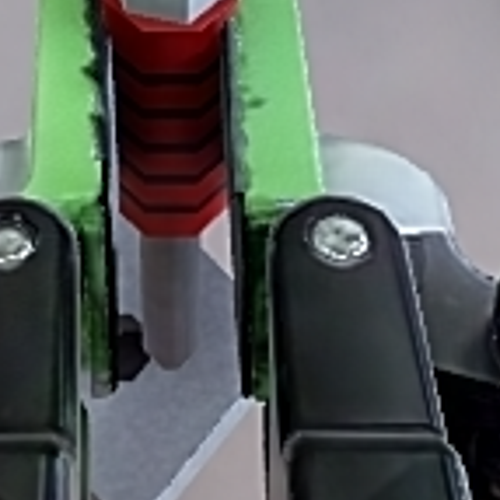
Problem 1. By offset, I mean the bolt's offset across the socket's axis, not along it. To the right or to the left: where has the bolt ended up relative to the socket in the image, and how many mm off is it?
To the right, 8 mm
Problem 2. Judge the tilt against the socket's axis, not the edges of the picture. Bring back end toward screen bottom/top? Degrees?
Toward screen bottom, 24°
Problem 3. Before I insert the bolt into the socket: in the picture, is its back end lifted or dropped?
Lifted
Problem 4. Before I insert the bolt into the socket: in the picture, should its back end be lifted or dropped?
Dropped
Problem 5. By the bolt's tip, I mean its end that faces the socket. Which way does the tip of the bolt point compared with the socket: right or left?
Left
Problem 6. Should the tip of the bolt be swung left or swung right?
It should be swung right.
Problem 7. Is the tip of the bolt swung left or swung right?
It's swung left.
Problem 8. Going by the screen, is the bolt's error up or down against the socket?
The error is down on the screen.
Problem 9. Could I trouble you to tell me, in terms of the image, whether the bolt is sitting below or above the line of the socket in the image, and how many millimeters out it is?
Below, 2 mm
